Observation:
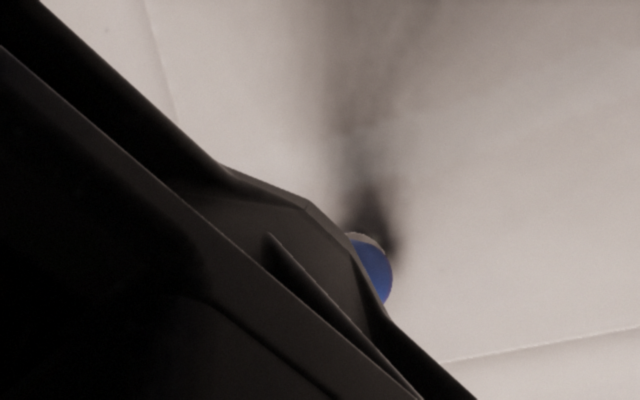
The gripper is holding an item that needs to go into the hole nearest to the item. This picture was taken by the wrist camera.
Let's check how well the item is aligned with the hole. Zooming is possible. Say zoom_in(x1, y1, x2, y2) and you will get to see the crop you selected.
zoom_in(280, 200, 430, 350)
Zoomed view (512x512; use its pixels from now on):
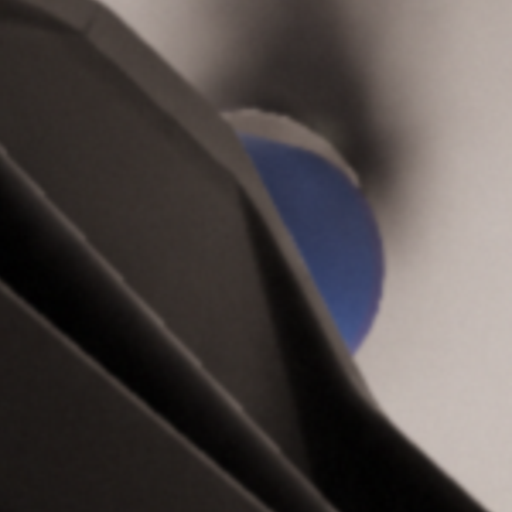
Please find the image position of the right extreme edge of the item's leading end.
(387, 276)
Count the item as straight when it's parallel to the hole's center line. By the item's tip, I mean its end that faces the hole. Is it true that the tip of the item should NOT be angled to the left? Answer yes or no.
no
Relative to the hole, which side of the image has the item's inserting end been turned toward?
Right
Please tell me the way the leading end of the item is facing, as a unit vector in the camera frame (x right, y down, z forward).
[0.46, 0.16, 0.87]
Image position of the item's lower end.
(269, 269)
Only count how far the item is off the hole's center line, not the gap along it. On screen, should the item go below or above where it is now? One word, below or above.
above
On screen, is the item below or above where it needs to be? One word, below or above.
below
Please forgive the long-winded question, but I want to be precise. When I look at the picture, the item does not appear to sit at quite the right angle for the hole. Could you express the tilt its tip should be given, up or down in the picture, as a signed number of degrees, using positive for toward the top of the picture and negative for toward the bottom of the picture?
+15°
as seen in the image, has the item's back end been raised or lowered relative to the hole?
it's been raised.
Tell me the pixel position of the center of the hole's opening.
(246, 238)
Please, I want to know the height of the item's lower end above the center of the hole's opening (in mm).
5.3 mm
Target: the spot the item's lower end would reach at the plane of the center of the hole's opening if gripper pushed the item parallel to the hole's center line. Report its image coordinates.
(287, 251)
